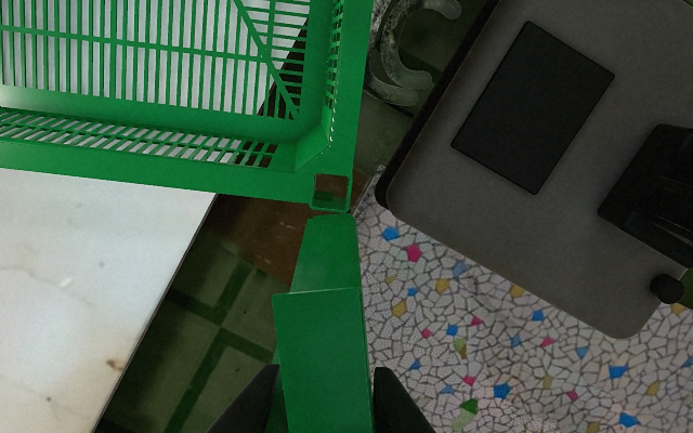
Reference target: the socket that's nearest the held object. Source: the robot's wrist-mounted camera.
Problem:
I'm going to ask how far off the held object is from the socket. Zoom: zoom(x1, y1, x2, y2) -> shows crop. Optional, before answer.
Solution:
zoom(270, 150, 420, 300)
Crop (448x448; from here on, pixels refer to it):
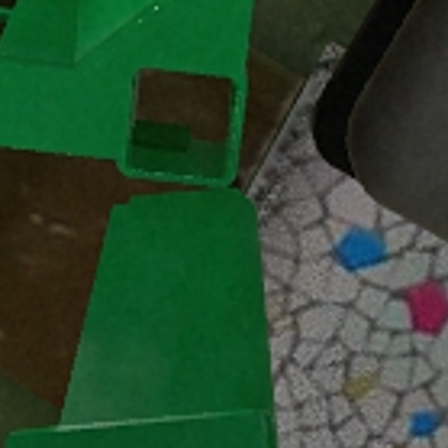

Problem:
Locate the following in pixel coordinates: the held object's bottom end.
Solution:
(192, 245)

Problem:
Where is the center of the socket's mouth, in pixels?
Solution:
(181, 123)

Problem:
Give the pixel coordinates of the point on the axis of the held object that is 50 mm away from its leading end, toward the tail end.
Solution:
(185, 365)

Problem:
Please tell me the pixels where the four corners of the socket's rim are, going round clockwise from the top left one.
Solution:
(135, 66), (239, 78), (227, 180), (124, 167)

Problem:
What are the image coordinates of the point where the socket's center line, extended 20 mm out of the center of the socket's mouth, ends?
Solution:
(178, 152)

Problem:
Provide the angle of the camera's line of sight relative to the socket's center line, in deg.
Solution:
12.0 degrees

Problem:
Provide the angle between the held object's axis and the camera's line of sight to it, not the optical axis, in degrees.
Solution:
15.5 degrees

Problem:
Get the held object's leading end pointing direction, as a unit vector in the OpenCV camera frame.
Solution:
[-0.01, -0.24, 0.97]

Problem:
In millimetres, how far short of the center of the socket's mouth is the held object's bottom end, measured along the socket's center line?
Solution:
Can't tell exactly from nearly end-on: about 7 to 34 mm. A side view would help.

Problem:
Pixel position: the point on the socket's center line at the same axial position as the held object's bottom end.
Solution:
(176, 167)

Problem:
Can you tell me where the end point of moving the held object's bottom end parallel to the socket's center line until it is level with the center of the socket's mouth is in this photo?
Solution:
(196, 193)

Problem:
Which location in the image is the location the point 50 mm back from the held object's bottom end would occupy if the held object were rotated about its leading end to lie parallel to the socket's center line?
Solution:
(183, 369)

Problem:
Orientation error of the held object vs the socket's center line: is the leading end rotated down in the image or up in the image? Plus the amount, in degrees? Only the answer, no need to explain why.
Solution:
Down, 0.6 degrees

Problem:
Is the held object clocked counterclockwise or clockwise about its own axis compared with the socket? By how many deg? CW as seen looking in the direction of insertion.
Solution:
Counterclockwise, 12.1 degrees

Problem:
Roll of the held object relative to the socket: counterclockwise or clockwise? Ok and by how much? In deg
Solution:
Counterclockwise, 12.1 degrees

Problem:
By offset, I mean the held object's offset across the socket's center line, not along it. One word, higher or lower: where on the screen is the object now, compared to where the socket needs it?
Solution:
lower

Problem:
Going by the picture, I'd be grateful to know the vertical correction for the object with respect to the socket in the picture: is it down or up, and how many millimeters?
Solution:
Up, 11.1 mm

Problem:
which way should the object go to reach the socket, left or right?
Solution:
left

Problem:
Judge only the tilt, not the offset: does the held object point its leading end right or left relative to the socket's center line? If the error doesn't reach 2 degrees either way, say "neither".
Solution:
neither
